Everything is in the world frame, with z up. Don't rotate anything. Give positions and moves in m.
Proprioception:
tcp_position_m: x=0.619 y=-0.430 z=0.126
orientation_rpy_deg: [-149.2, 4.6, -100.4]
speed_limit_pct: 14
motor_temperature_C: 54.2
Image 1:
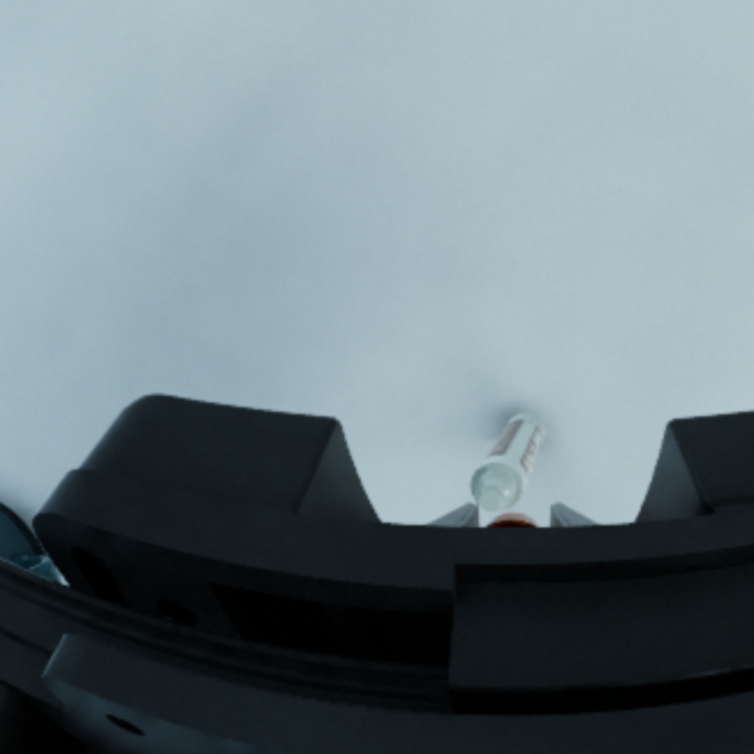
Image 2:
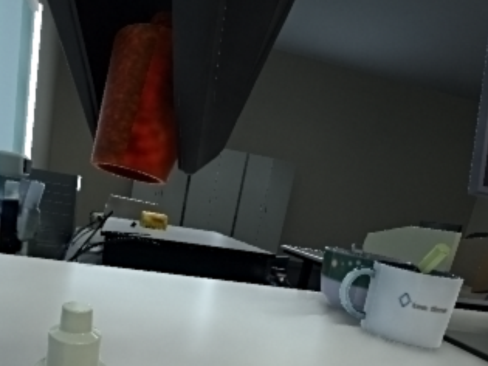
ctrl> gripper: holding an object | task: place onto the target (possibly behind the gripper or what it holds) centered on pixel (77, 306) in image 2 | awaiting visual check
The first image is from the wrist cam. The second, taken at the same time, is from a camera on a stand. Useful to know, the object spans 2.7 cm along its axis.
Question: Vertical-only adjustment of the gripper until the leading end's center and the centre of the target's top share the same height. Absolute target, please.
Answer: x=0.619 y=-0.430 z=0.097
